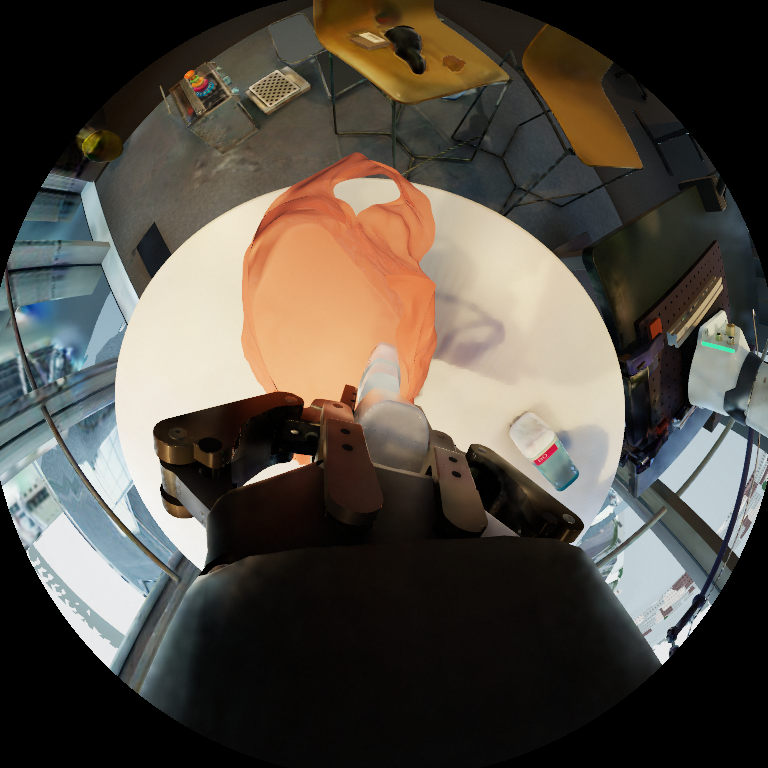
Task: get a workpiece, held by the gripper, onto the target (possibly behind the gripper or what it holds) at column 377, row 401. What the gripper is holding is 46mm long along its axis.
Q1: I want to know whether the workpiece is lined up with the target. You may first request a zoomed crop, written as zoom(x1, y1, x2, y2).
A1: zoom(250, 340, 450, 540)
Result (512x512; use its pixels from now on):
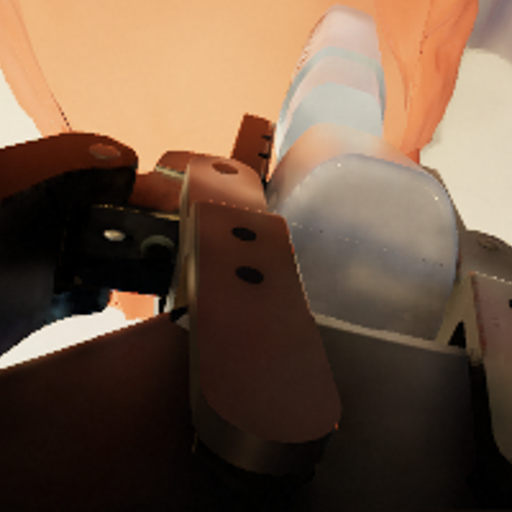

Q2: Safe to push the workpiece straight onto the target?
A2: No. Tilt the workpiece's tail end 5° left and 14° away from the camera, pivoting on its leading end. Move the workpiece 0.7 mm left. Then slide it straight on.

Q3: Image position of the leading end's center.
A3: (324, 234)

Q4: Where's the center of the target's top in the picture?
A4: (327, 157)

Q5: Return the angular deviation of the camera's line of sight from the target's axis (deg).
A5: 23°

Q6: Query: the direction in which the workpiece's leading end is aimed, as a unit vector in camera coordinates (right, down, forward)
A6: [-0.10, -0.08, 0.99]

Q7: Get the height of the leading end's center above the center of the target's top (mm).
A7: 40.2 mm

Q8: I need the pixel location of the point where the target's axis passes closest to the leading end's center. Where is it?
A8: (321, 233)

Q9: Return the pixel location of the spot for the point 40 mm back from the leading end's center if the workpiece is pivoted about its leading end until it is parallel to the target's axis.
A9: (316, 356)

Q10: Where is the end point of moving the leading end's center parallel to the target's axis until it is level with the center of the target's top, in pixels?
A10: (330, 158)
